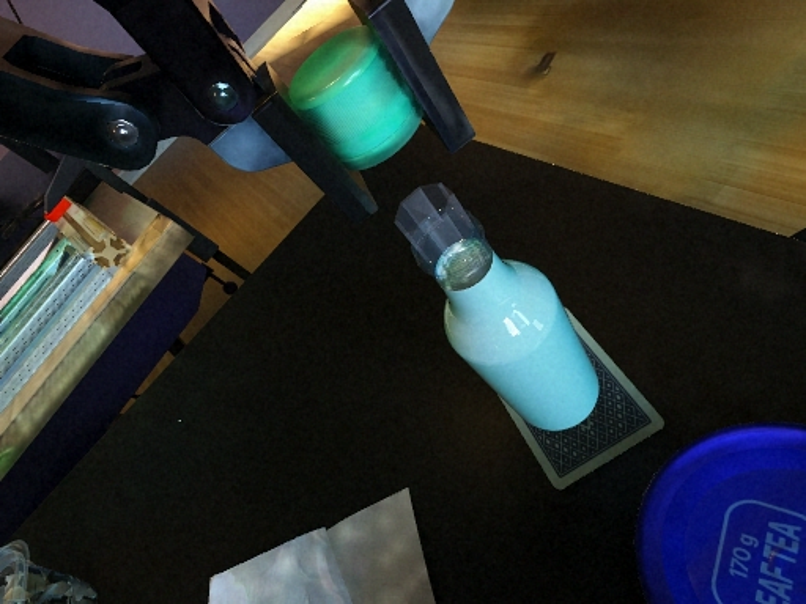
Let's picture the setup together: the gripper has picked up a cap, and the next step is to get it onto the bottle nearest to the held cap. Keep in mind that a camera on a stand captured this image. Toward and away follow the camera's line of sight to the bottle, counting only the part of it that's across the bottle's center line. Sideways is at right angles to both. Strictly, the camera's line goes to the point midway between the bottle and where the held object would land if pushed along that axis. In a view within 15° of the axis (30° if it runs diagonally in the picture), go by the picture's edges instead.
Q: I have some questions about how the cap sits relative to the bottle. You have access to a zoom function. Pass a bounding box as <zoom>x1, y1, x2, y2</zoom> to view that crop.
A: <zoom>270, 30, 600, 360</zoom>
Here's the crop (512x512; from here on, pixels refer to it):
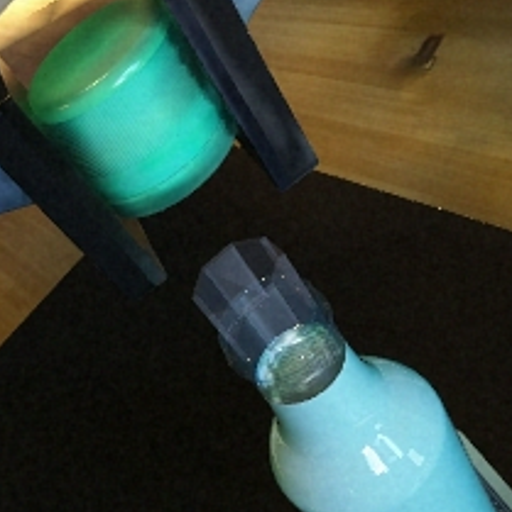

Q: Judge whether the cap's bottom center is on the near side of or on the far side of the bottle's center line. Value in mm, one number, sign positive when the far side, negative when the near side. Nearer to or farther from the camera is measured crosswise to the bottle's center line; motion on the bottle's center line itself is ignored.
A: -5.8
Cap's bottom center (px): (168, 159)
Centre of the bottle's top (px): (236, 276)
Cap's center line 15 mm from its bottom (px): (113, 81)
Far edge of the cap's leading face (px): (146, 129)
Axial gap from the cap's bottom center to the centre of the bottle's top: 32.5 mm
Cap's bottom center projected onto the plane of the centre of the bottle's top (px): (257, 285)
